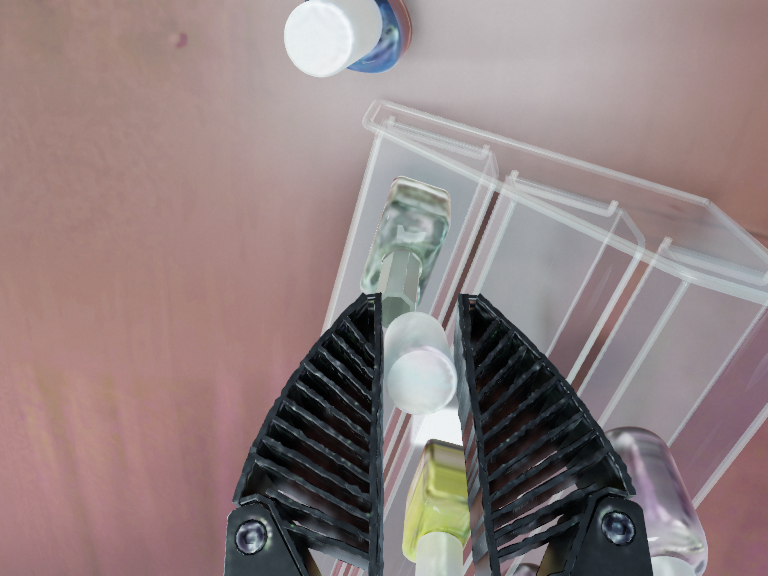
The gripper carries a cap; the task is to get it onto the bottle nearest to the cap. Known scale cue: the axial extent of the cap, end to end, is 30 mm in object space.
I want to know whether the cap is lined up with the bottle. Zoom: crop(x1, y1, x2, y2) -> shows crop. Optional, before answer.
crop(280, 240, 510, 470)
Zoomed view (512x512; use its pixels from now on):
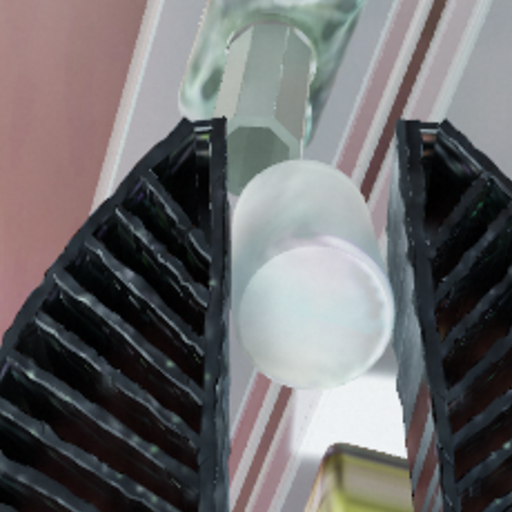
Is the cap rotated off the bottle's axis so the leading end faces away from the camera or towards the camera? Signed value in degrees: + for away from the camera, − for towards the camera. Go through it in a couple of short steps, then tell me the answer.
If it were straight, the cap would be seen about 33° from end-on
It's seen about 17° from end-on
Its rear end leans 33 - 17 = 16° towards the camera, so its leading end points away from the camera
So: 16
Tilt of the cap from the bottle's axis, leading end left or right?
left
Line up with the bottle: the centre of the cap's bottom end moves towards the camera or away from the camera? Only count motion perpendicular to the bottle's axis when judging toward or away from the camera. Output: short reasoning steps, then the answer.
Leading end at (301, 225), bottle at (253, 157)
Gap along the axis ≈ 8.3 mm
Pushed straight on, it lands at (304, 189)
Its miss has a component of 24.5 px away from the camera
Scale that way ≈ 6.97 px/mm
Offset = 24.5 / 6.97 = 3.5 mm
So: towards
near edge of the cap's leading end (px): (309, 159)
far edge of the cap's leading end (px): (293, 290)
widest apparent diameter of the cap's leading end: 137 px
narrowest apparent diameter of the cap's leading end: 130 px
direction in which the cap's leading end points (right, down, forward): [0.01, -0.21, 0.98]
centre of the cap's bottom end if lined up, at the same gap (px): (247, 192)
